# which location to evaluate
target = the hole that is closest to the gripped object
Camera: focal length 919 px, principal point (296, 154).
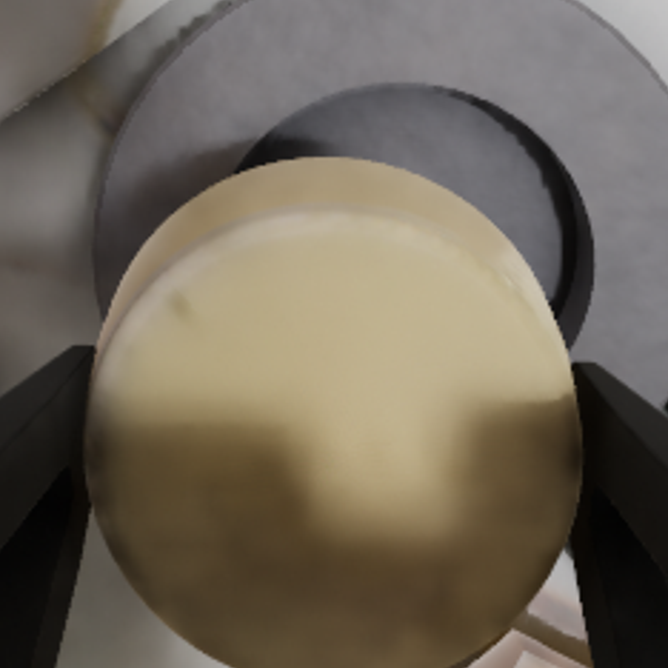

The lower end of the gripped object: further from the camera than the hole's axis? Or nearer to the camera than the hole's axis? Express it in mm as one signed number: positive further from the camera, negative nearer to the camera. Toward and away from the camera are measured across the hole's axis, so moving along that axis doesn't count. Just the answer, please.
3
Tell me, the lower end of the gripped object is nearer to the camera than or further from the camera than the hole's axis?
Further
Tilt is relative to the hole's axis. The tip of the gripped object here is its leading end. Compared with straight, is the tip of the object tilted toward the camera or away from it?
The tip is tilted 10.3° away from the camera.
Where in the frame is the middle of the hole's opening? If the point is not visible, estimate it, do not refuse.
(399, 270)
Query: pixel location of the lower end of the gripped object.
(329, 384)
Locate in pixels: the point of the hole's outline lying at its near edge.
(385, 80)
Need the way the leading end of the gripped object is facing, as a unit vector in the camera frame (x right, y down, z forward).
[0.04, -0.05, 1.00]
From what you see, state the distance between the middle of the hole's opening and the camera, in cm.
16.4 cm
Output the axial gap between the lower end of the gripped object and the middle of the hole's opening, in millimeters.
34 mm
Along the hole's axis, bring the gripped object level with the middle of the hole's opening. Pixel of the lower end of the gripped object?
(330, 293)
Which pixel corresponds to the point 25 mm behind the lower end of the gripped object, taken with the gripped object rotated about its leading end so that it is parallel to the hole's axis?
(327, 488)
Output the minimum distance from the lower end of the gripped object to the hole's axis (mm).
13 mm
